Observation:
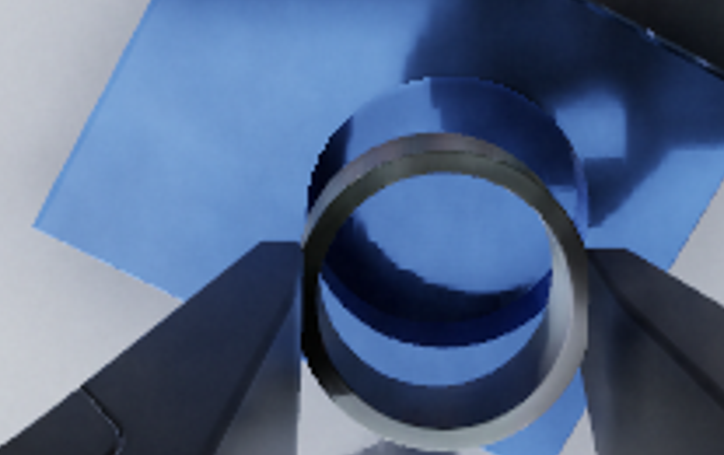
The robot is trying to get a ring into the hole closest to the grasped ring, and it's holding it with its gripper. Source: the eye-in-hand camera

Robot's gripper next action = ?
Tilt the ring's rear end 8° away from the viewer, pivoting on its leading end. Shift the ring 3 mm to the right. Then slide it straight in.
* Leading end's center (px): (435, 269)
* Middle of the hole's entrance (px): (447, 214)
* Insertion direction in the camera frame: [-0.03, -0.14, 0.99]
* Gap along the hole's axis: 13 mm
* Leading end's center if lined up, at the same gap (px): (463, 263)
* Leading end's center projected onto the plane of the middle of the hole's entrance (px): (423, 219)
